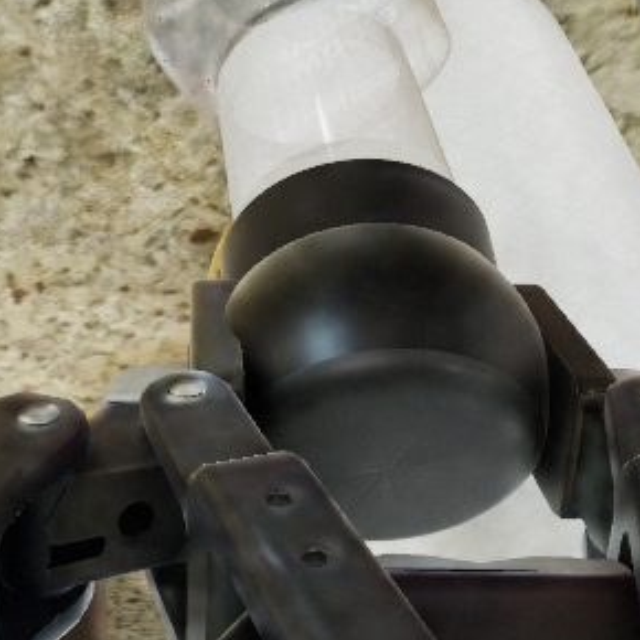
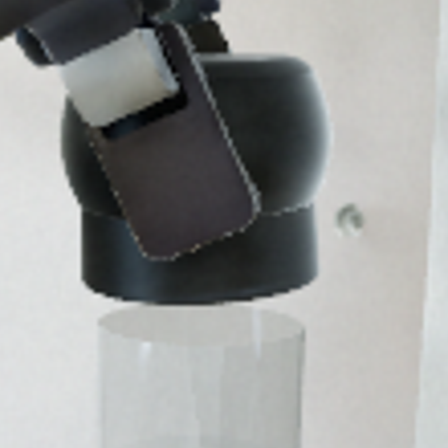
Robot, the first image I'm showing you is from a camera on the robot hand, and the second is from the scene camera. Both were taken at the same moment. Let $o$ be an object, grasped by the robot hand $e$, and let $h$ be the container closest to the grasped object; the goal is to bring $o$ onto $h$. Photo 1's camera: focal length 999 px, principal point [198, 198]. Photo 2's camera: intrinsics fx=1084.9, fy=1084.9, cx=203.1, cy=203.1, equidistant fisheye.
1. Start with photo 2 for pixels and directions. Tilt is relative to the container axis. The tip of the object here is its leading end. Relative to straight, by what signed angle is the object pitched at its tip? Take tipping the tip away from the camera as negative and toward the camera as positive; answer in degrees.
-4°
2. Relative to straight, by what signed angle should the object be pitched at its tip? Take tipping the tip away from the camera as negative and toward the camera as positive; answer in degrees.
+4°
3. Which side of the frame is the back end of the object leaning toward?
Left
